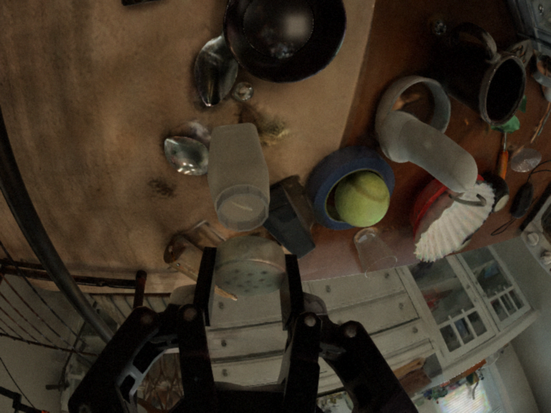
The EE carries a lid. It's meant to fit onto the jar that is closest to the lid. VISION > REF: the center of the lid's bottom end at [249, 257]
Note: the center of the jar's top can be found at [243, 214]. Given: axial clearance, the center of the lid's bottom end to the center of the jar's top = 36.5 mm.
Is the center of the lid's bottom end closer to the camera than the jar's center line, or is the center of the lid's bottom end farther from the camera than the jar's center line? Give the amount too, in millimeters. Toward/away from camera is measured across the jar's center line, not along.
closer, 0.1 mm

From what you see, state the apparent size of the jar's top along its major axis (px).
52 px

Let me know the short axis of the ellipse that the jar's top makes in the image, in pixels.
38 px

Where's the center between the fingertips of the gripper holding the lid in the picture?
[249, 260]

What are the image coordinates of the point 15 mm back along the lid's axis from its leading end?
[248, 279]

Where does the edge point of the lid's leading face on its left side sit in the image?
[214, 257]

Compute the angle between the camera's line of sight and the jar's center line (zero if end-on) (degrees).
43.0°

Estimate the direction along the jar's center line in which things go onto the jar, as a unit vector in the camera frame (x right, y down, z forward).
[-0.18, -0.66, 0.73]

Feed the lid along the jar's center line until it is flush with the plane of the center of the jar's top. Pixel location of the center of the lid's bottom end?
[243, 214]

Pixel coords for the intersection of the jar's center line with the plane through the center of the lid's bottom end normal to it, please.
[249, 257]

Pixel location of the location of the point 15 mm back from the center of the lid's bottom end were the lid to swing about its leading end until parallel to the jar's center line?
[252, 278]

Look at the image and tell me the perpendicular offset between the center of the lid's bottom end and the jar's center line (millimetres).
0.2 mm

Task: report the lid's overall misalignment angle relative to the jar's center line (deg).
7.5°
